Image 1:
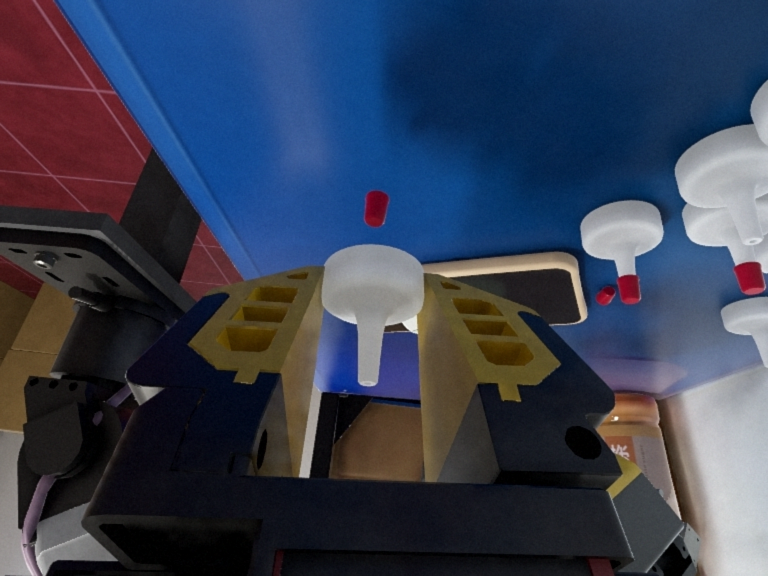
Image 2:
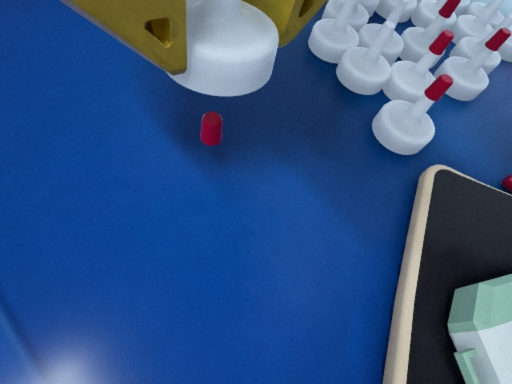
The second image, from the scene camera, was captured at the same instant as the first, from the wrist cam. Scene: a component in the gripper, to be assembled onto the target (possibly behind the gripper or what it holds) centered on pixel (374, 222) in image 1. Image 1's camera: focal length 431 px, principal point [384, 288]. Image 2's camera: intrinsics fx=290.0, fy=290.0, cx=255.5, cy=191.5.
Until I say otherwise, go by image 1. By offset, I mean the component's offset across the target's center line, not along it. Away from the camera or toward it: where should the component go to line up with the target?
Away from it
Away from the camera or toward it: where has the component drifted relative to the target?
Toward it
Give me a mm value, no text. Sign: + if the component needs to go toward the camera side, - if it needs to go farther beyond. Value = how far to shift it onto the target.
-2.0
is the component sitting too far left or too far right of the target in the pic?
too far right
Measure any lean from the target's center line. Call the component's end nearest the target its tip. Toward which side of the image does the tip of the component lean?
Left
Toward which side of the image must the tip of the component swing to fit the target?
Right
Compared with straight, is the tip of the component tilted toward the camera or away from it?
The tip is tilted 5° away from the camera.
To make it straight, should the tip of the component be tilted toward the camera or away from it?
The tip should be tilted 5° toward the camera.
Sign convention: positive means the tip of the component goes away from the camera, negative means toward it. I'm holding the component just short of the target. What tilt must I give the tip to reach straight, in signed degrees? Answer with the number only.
-5
